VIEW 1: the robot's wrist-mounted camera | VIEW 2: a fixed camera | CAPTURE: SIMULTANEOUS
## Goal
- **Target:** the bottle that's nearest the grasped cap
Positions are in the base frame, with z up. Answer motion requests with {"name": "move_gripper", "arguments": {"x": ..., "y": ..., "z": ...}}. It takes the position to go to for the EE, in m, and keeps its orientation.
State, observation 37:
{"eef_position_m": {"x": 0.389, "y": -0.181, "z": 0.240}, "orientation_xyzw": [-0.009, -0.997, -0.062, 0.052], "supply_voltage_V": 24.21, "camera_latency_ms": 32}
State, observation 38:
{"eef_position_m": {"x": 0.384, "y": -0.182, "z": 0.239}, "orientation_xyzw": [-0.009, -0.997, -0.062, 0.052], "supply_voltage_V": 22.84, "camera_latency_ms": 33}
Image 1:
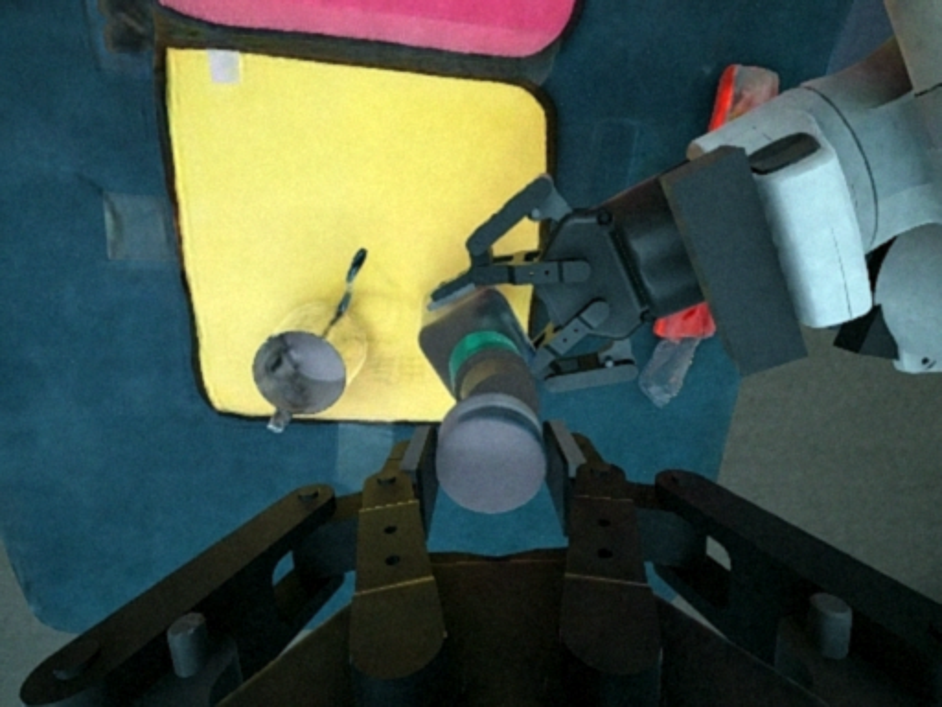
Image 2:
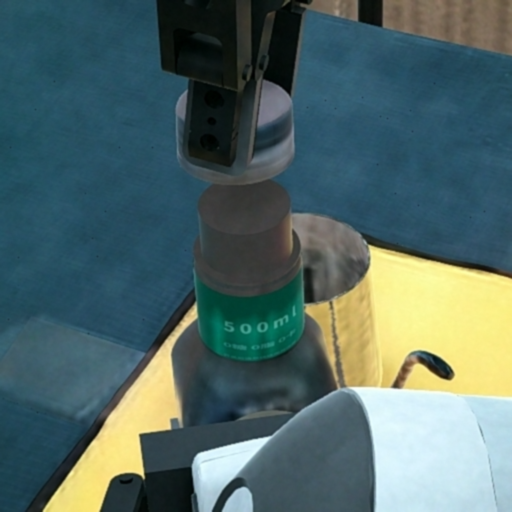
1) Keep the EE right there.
{"name": "move_gripper", "arguments": {"x": 0.384, "y": -0.182, "z": 0.239}}

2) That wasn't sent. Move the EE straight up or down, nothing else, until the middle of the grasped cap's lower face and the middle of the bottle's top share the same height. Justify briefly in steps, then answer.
Now at {"x": 0.384, "y": -0.182, "z": 0.239}
Move by {"x": 0.000, "y": 0.000, "z": -0.014}
x: 0.384 + 0.000 = 0.384
y: -0.182 + 0.000 = -0.182
z: 0.239 - 0.014 = 0.225
=> {"name": "move_gripper", "arguments": {"x": 0.384, "y": -0.182, "z": 0.225}}

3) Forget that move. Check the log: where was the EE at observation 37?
{"x": 0.389, "y": -0.181, "z": 0.240}

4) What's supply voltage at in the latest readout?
22.84 V
